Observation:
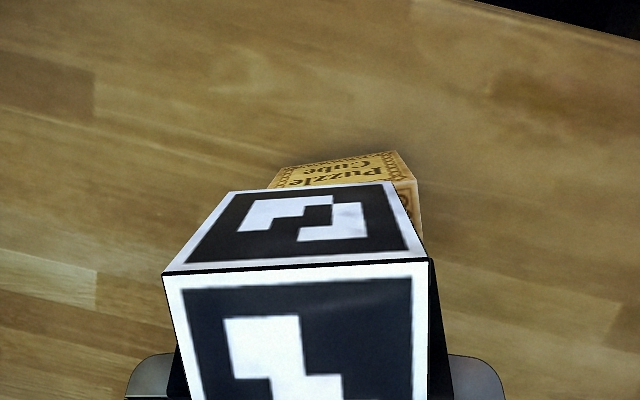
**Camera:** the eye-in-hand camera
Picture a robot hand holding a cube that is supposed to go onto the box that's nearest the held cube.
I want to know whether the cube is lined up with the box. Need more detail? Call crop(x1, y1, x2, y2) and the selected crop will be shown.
crop(110, 0, 500, 390)
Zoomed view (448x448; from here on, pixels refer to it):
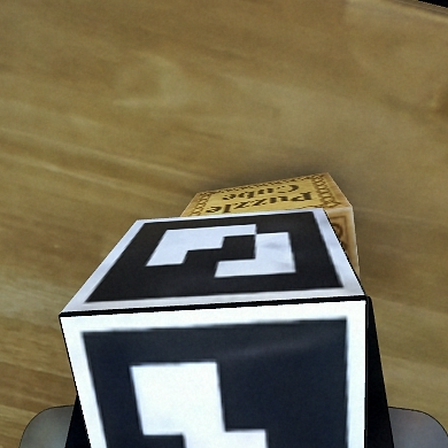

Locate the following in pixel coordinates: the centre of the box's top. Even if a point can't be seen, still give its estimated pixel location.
(271, 306)

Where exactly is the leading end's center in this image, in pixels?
(236, 298)

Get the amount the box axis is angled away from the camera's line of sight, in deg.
26.7

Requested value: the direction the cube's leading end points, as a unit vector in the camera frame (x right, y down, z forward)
[0.03, -0.33, 0.94]

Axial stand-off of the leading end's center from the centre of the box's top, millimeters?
4.3 mm

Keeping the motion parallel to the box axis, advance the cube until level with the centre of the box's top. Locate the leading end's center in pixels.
(237, 292)

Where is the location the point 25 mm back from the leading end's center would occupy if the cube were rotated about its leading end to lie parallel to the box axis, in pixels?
(229, 340)

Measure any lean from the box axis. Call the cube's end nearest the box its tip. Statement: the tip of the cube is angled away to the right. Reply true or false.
false

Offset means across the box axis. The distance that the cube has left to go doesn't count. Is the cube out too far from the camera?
No

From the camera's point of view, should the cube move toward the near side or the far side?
Toward the far side.

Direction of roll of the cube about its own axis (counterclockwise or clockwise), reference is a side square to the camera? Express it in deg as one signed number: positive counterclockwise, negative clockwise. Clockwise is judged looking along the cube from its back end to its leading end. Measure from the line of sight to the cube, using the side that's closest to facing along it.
9.6

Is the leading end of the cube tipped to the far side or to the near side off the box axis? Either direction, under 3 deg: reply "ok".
ok

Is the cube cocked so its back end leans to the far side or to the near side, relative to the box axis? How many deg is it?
1.8 deg to the far side

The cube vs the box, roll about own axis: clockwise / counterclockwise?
clockwise
